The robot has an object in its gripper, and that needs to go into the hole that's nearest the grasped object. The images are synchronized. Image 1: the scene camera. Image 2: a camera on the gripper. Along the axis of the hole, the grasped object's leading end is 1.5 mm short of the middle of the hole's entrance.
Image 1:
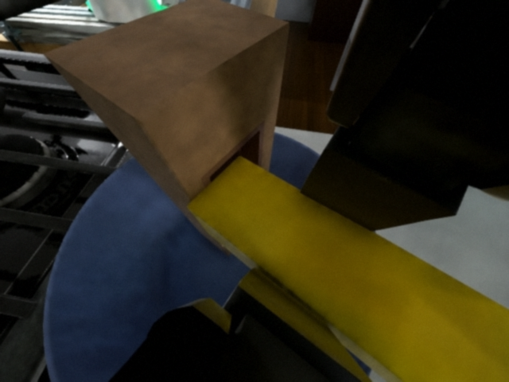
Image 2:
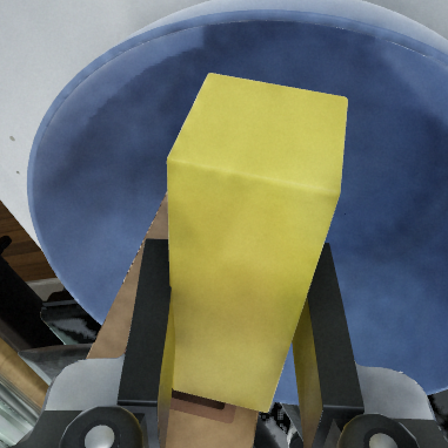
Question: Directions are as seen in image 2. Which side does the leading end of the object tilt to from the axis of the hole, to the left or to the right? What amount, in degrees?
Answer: 0°

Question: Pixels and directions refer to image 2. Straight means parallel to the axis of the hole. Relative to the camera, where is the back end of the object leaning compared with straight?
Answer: Toward the camera

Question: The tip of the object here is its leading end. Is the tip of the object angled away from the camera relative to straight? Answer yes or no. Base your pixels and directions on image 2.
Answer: yes

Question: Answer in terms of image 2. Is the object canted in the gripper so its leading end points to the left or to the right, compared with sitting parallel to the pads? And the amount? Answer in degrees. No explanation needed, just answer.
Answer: Left, 2°

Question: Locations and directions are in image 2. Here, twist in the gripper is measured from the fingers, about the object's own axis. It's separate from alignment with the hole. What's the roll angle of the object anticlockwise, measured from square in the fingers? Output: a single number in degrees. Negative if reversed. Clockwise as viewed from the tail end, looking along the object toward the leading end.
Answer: -12

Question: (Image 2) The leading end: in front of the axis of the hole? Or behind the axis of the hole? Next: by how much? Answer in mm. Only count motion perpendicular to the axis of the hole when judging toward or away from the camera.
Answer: In front, 1 mm

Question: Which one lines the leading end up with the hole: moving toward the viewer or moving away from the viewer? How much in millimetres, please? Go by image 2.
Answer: Away, 1 mm
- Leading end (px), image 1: [222, 196]
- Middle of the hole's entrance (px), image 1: [239, 173]
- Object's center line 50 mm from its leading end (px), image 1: [342, 282]
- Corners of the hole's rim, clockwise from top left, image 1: [209, 177], [259, 129], [257, 171], [221, 210]
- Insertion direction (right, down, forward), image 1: [-0.79, -0.54, 0.28]
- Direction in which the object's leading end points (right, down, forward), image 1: [-0.79, -0.50, 0.34]
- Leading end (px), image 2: [229, 357]
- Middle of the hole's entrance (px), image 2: [186, 351]
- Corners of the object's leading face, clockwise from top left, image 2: [196, 307], [282, 327], [268, 414], [171, 390]
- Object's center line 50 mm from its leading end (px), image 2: [247, 243]
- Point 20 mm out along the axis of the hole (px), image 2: [188, 309]
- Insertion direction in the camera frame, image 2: [-0.08, 0.74, 0.66]
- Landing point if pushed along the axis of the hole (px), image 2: [229, 359]
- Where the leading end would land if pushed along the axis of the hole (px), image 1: [219, 194]
